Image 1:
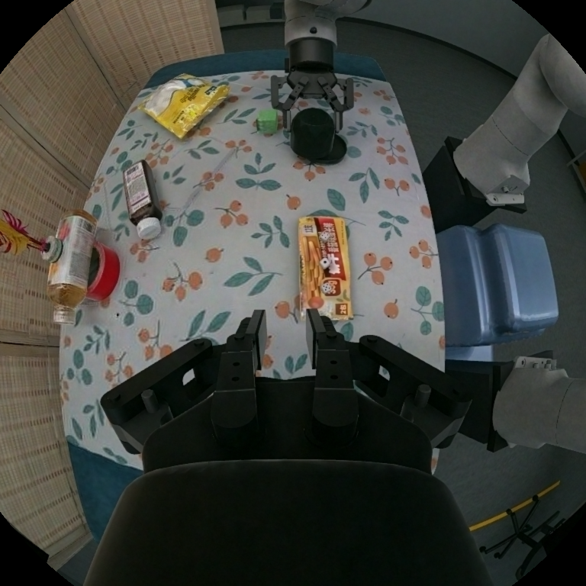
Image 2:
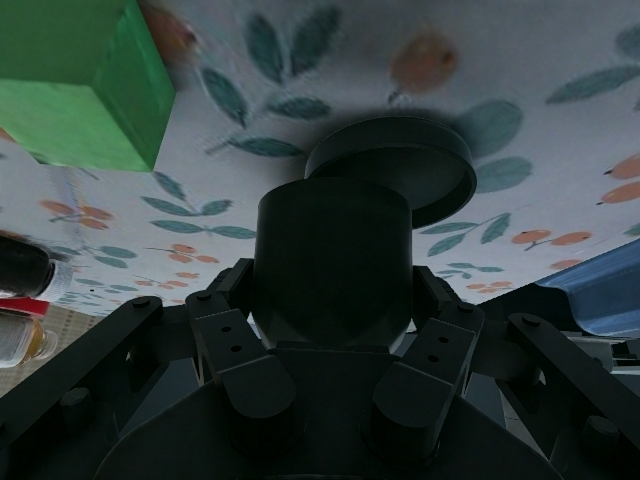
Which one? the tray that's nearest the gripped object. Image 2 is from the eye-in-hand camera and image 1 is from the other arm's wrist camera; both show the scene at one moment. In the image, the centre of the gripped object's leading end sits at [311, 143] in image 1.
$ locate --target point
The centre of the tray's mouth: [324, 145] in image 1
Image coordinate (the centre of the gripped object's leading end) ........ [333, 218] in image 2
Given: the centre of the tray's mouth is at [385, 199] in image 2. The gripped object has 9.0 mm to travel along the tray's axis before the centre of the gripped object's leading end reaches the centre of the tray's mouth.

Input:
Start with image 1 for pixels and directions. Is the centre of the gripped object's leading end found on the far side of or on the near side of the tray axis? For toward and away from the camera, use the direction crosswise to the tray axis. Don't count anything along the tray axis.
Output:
near side
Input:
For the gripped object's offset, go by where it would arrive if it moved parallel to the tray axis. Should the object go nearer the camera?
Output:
No
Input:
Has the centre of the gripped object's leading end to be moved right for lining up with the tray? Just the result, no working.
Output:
yes
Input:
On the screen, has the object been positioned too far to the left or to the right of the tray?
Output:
It has been positioned too far to the left.
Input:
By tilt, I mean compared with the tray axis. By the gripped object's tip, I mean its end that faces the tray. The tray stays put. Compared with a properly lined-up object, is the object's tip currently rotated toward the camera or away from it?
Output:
The tip is rotated 2° away from the camera.
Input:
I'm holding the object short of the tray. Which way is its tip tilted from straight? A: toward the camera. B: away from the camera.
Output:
B
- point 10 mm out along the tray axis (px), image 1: [325, 141]
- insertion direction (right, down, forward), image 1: [-0.01, 0.19, 0.98]
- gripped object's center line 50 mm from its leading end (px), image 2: [330, 317]
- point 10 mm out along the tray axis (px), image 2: [386, 216]
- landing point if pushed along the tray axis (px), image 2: [334, 202]
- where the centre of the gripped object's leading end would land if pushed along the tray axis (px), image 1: [310, 146]
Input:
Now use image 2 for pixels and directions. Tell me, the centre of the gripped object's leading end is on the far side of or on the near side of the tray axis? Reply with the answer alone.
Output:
far side
